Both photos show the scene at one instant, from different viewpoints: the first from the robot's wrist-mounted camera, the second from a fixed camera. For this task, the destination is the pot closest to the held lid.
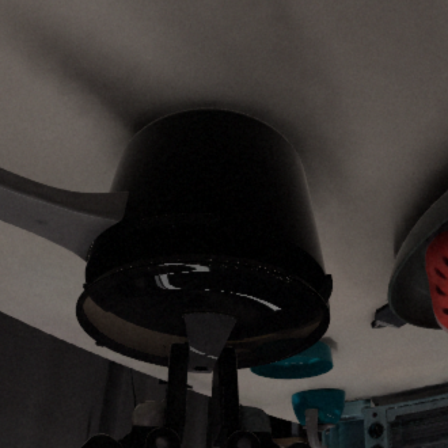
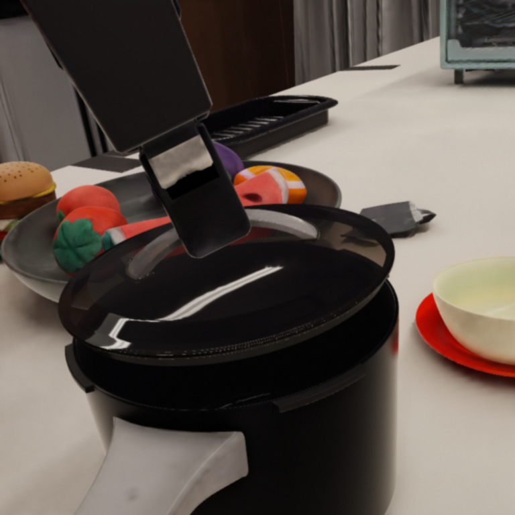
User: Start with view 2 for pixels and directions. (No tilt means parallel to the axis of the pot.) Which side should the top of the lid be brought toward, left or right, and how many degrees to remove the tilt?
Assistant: Right, 2°

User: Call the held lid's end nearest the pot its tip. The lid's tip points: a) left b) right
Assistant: b
